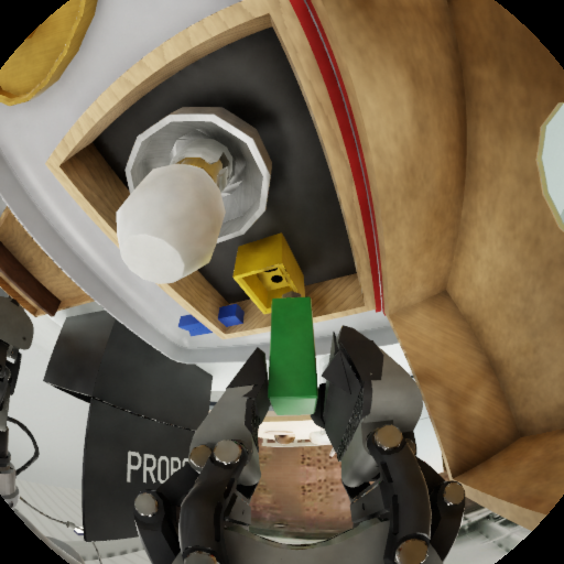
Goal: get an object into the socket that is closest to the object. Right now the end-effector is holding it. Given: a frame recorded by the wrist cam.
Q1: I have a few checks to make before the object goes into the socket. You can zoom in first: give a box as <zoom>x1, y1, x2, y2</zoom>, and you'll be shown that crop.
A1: <zoom>190, 250, 390, 450</zoom>
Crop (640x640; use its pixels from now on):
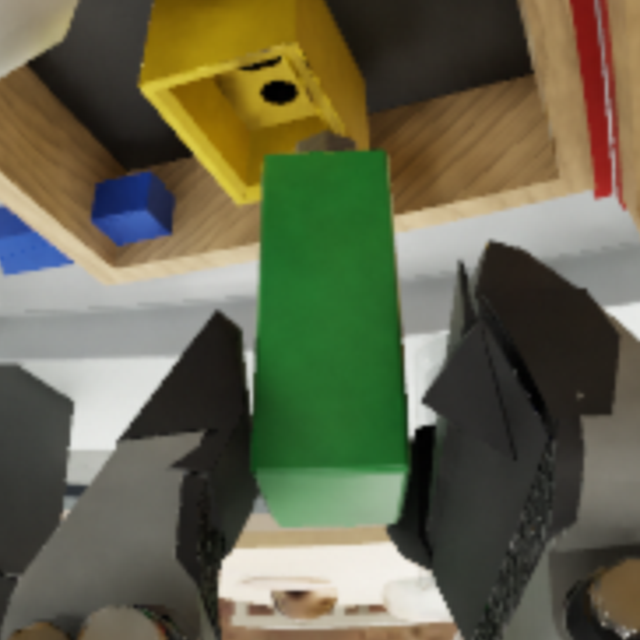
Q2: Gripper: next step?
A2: Tilt the object's rear end 4° away from the camera, pivoting on its leading end. Turn it 17° counterclockwise, as seen from its rear end. Move the object 11.0 mm left and 3.4 mm toward the camera. Then guide it straight in.
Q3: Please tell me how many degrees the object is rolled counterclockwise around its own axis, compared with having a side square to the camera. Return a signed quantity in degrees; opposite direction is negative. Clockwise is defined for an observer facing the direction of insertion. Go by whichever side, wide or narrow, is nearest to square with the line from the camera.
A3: 2
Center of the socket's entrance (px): [262, 135]
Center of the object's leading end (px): [327, 171]
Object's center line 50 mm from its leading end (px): [333, 460]
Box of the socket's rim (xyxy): [157, 56, 355, 197]
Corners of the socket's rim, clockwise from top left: [157, 92], [286, 56], [355, 173], [243, 197]
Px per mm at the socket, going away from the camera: 3.6
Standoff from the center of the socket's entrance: 5.0 mm
